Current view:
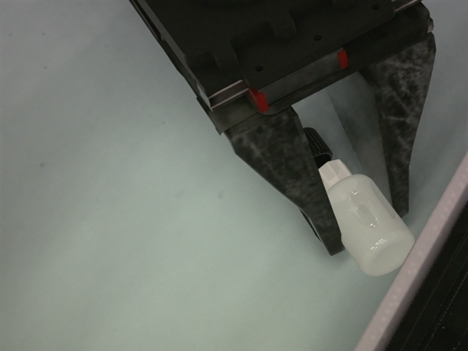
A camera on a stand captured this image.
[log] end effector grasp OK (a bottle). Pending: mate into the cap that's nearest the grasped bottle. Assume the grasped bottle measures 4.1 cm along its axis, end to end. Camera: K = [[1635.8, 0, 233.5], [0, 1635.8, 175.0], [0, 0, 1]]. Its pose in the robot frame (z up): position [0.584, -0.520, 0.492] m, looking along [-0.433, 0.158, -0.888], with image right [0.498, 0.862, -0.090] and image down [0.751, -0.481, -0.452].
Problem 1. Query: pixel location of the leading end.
(329, 172)
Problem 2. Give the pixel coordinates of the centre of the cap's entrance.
(314, 166)
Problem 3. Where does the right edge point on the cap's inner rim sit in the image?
(330, 155)
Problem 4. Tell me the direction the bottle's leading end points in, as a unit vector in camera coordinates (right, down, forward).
[-0.46, -0.68, 0.57]
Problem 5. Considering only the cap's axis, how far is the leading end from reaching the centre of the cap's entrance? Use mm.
8.4 mm
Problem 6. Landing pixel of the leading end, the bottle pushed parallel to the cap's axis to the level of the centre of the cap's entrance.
(316, 153)
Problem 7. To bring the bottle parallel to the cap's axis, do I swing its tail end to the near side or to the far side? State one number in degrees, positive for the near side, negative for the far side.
-9
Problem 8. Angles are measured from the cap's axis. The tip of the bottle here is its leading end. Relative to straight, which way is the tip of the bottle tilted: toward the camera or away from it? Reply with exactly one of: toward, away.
away
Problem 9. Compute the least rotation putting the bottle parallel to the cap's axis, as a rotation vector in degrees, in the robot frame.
[0, 9, 1]
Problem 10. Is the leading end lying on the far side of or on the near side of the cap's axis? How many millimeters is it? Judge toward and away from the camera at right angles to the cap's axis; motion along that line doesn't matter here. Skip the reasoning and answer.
7.9 mm to the near side
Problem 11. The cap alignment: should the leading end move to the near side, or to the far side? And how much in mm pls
7.9 mm to the far side
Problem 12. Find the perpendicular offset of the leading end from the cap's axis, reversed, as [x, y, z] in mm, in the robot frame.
[0.0, -1.3, -8.4]
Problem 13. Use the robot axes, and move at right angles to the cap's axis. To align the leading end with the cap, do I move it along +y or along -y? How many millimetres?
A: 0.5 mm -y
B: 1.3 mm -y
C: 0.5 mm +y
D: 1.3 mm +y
B
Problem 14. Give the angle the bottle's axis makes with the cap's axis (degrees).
9
